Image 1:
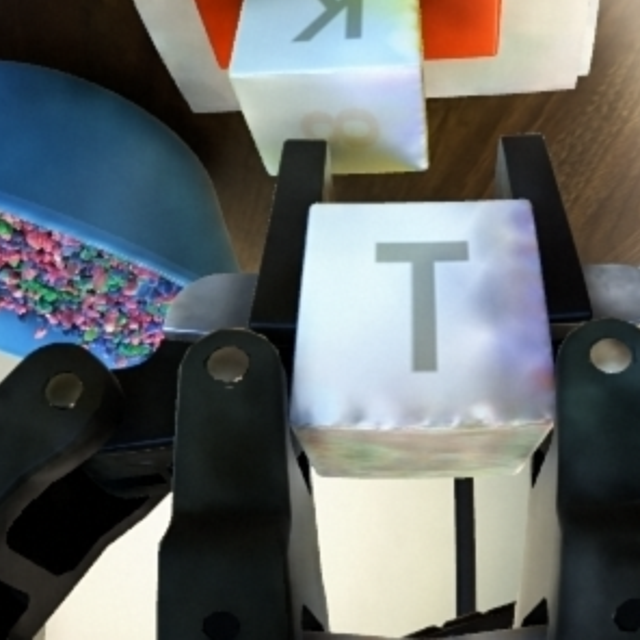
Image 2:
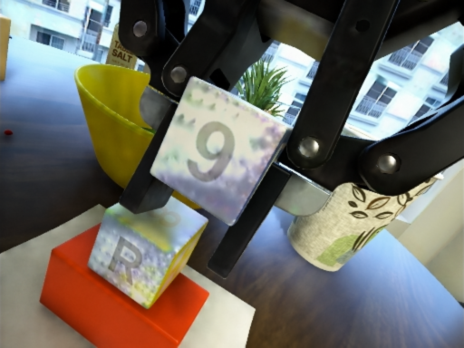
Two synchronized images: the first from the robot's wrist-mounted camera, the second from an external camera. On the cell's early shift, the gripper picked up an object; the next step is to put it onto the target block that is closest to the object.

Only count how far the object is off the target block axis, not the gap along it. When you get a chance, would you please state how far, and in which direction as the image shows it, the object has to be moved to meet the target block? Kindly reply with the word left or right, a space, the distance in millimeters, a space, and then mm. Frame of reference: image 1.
left 13 mm

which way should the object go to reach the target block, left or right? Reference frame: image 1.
left

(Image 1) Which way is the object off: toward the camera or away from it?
Away from the camera, 3 mm.

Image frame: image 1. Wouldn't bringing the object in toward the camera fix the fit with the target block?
Yes

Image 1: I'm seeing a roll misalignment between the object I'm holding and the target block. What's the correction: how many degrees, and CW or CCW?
3° CCW

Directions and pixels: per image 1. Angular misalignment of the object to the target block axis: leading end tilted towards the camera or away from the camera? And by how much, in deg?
Away, 6 deg

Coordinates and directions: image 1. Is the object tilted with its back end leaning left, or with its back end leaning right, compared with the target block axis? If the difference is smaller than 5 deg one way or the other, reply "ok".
ok
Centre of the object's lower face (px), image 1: (418, 256)
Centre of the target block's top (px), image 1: (335, 129)
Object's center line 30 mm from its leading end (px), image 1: (420, 452)
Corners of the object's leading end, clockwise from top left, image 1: (308, 198), (532, 195), (505, 298), (328, 300)
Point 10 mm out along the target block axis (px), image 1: (332, 182)
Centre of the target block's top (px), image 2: (162, 214)
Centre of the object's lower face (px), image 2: (208, 190)
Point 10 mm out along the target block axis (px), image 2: (171, 193)
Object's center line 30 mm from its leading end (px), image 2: (250, 107)
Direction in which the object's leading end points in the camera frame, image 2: [-0.45, 0.85, 0.27]
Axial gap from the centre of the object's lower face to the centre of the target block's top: 21 mm
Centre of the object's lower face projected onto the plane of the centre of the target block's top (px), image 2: (185, 236)
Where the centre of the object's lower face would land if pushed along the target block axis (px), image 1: (415, 140)

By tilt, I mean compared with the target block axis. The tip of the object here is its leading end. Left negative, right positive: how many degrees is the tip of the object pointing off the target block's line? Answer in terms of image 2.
-2°

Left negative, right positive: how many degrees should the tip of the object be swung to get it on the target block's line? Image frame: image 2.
2°
